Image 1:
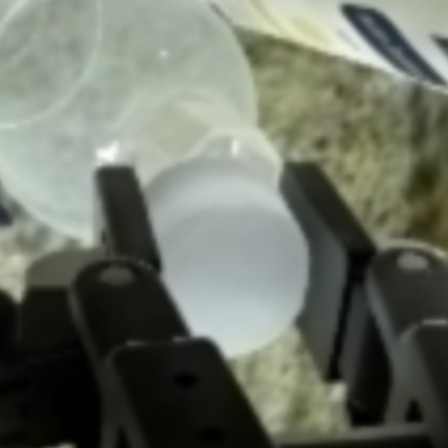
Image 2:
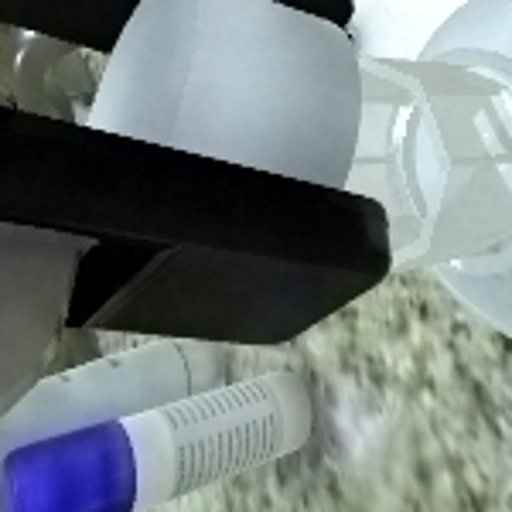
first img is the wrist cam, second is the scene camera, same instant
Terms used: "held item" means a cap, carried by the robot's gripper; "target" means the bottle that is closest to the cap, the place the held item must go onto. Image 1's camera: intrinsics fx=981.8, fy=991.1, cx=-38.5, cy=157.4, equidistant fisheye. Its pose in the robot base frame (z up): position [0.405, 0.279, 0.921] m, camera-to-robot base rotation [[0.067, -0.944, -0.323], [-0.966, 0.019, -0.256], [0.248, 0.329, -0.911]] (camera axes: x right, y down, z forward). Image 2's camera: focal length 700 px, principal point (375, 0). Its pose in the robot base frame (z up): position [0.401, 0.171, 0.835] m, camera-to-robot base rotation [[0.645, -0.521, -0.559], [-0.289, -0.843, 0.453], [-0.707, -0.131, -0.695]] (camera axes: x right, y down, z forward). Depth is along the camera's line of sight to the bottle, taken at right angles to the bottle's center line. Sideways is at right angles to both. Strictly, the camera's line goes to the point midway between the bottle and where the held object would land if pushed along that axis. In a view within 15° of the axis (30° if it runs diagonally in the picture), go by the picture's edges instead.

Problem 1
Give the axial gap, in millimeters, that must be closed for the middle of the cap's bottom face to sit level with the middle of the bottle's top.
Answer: 4.3 mm

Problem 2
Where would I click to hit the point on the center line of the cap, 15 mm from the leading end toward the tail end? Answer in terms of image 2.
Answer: (162, 108)

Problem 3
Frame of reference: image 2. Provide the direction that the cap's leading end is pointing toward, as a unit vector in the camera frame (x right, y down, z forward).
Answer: [0.80, 0.33, 0.51]

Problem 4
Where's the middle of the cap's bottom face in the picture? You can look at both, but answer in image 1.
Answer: (206, 233)

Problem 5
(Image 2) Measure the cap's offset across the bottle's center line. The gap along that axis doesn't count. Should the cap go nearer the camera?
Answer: Yes

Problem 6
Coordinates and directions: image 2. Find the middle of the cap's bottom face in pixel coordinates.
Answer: (287, 141)

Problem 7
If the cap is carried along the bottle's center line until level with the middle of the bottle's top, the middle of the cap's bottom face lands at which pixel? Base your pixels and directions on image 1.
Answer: (195, 223)

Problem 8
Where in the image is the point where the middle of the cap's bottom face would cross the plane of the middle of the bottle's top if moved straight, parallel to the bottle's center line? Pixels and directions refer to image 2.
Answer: (316, 141)

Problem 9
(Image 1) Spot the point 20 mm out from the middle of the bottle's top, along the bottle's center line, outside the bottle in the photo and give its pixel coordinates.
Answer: (286, 232)

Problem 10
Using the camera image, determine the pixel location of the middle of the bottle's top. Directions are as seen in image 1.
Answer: (227, 187)

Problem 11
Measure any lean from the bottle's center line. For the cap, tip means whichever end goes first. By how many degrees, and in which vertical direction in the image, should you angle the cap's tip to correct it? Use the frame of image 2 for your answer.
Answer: 14° up

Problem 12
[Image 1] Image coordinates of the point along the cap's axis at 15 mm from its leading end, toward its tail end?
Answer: (223, 275)

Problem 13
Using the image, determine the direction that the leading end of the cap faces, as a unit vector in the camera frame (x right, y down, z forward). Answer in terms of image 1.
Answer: [0.04, -0.37, 0.93]

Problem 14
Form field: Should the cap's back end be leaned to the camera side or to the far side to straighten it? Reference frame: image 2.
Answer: The back end should be leaned 9° to the camera side.

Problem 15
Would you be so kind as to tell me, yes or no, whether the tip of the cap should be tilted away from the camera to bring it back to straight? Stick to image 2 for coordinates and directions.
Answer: Yes

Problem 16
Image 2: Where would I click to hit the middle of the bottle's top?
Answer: (364, 163)

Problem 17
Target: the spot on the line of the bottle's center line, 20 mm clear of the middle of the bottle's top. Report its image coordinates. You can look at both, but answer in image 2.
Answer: (204, 171)

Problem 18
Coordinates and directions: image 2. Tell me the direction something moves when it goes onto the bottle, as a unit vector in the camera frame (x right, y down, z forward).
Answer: [0.71, 0.13, 0.69]
